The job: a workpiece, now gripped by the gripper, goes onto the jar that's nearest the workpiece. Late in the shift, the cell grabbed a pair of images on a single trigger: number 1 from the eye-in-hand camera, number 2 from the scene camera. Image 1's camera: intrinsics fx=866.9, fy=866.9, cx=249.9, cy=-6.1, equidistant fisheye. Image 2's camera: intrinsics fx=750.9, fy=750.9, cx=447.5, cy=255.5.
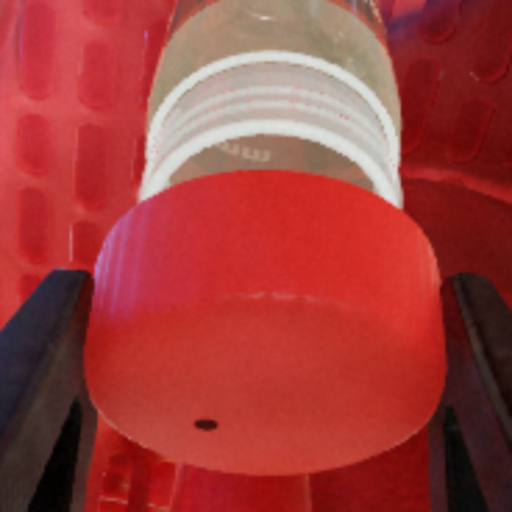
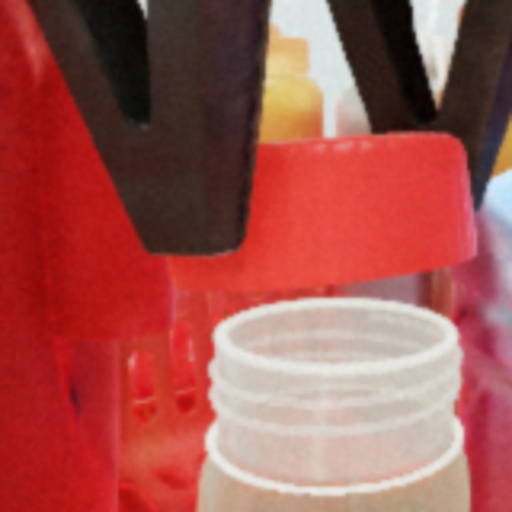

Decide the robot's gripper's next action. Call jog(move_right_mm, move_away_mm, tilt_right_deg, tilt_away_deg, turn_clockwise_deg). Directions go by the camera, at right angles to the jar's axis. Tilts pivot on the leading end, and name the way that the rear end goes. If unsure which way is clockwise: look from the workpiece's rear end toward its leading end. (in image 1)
jog(0.0, -2.3, -1, -9, 0)
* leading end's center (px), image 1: x=267, y=289
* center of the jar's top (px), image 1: x=269, y=233
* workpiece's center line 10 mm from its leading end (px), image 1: x=265, y=354
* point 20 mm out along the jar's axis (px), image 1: x=265, y=343
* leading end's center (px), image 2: x=328, y=266
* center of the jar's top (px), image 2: x=338, y=326
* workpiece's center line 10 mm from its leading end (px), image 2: x=321, y=197
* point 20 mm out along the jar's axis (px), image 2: x=340, y=187
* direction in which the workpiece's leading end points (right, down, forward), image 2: [0.09, 0.99, 0.10]
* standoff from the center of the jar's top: 8 mm
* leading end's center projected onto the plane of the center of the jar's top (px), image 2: x=328, y=322
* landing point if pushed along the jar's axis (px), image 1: x=268, y=246
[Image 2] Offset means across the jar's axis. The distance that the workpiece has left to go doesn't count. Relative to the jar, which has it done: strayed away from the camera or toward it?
away
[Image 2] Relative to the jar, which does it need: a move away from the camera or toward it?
toward
